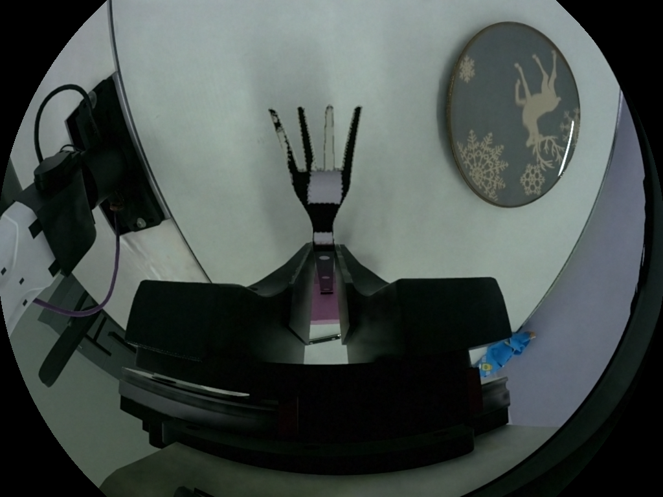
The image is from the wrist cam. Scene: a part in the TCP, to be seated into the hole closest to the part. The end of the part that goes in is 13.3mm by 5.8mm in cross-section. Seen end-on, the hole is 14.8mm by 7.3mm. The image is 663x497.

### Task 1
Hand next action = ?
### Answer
Tilt the part's tail end 3° to the far side, pivoting on its leading end. Shift the part 1.7 mm to the near side. Then push it straight in.
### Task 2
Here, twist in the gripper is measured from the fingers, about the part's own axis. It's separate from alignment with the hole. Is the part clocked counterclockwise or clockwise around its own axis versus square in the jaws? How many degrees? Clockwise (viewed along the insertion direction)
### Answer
0°
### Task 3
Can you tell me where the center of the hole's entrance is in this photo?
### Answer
(326, 291)
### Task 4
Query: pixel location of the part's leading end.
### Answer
(326, 289)
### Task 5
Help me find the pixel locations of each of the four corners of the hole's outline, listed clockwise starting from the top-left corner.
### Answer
(319, 288), (333, 287), (333, 294), (319, 294)
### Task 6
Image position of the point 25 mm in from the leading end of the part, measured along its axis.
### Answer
(326, 283)
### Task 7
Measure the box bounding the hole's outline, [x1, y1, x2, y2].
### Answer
[319, 287, 333, 294]
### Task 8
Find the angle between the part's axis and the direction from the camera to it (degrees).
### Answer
12
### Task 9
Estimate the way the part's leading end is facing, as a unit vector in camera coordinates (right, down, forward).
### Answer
[-0.01, 0.38, 0.92]
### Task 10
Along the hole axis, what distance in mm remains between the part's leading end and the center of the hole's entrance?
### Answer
Can't tell exactly from this far: probably 0 to 19 mm. A closer look would help.
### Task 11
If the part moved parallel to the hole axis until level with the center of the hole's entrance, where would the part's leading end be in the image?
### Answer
(326, 289)
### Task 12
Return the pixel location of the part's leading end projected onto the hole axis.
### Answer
(326, 290)
